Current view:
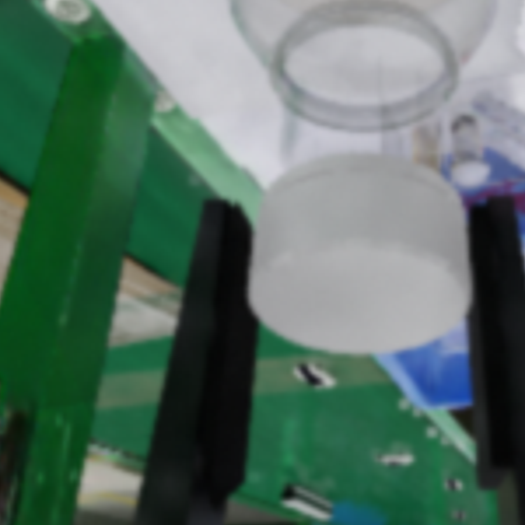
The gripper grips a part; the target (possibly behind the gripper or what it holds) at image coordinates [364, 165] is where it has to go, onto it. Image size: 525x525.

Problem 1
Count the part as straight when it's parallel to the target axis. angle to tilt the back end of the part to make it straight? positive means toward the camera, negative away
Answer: -8°
